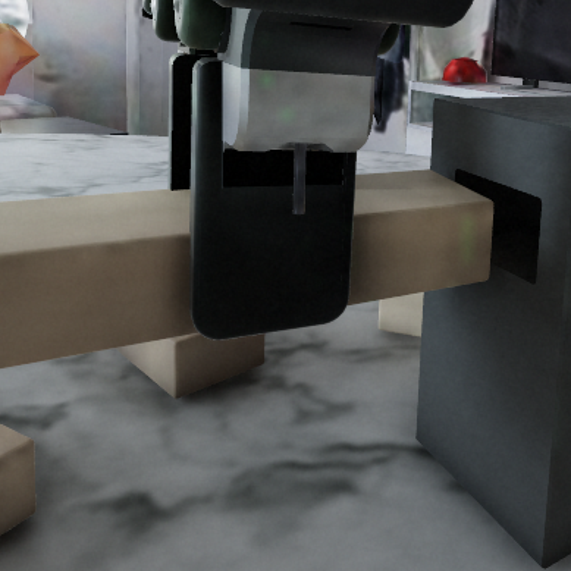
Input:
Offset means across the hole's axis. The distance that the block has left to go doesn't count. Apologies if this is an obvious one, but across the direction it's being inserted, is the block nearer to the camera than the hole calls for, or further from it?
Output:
further
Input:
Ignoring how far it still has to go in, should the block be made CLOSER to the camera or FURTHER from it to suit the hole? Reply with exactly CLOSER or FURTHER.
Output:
CLOSER
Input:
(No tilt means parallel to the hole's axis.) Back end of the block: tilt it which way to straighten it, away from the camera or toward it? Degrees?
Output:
Toward the camera, 6°
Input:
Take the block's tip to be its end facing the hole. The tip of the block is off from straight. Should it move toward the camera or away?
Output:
away
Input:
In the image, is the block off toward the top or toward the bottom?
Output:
Top
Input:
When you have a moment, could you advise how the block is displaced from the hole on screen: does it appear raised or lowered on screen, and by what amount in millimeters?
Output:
Raised, 1.4 mm
